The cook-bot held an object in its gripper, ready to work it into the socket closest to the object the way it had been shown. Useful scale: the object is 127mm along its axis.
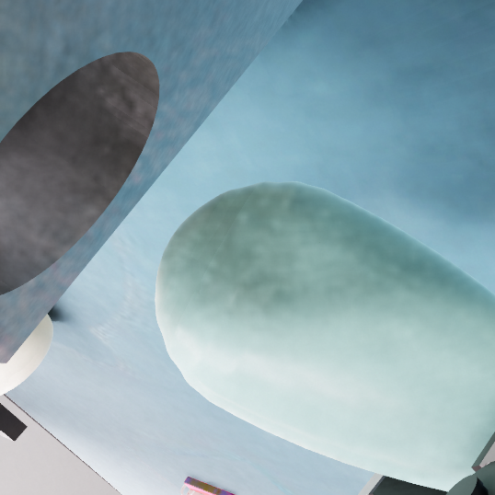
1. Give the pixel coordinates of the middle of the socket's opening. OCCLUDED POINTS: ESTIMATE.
(69, 179)
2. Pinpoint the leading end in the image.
(169, 242)
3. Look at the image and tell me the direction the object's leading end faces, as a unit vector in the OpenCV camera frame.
[-0.87, -0.47, -0.13]
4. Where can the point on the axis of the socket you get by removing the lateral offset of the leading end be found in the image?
(158, 238)
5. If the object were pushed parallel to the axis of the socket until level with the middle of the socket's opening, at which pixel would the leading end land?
(87, 188)
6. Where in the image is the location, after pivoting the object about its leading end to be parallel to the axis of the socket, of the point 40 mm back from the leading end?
(426, 413)
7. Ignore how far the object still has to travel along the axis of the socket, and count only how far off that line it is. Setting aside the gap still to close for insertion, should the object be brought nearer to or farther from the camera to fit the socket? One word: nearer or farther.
nearer
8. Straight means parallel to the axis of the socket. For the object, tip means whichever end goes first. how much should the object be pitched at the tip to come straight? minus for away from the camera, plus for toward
-4°
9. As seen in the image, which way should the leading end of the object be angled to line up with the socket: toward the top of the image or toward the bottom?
top
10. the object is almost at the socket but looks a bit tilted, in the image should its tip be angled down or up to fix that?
its tip should be angled up.
